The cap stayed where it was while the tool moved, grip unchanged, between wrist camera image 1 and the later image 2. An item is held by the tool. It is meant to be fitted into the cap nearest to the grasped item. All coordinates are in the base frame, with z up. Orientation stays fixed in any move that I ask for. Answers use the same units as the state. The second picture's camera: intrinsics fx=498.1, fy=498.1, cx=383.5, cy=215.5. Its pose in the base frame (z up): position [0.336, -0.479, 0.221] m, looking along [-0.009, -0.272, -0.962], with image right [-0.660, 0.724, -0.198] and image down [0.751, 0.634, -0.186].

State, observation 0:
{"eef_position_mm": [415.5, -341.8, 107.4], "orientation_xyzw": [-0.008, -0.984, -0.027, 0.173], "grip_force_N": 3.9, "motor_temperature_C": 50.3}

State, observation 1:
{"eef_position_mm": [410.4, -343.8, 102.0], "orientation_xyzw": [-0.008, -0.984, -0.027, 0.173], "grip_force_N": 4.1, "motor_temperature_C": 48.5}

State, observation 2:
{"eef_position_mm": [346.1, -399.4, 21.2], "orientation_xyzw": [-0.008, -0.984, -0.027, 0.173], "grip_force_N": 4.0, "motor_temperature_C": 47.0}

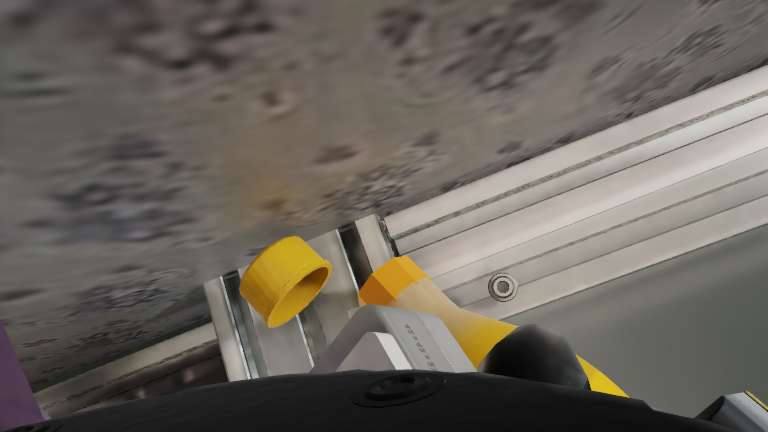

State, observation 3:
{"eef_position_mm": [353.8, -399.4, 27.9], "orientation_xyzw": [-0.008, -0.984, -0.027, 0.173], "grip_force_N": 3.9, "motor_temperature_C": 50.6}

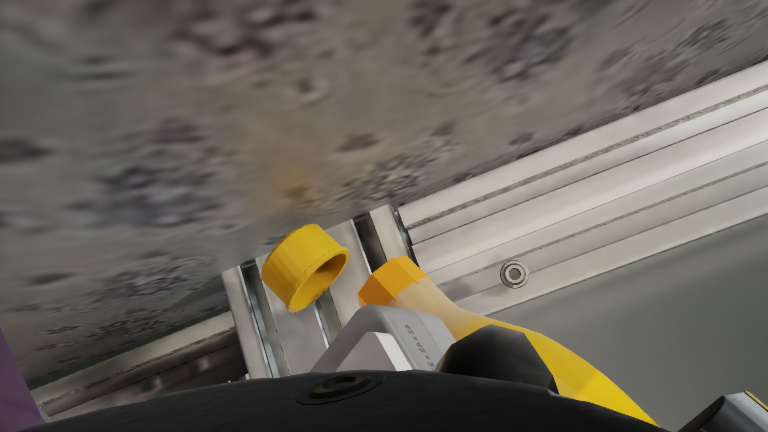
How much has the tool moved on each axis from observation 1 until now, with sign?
[-56.6, -55.6, -74.1]

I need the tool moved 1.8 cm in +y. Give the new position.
[353.8, -381.4, 27.9]

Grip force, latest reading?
3.9 N
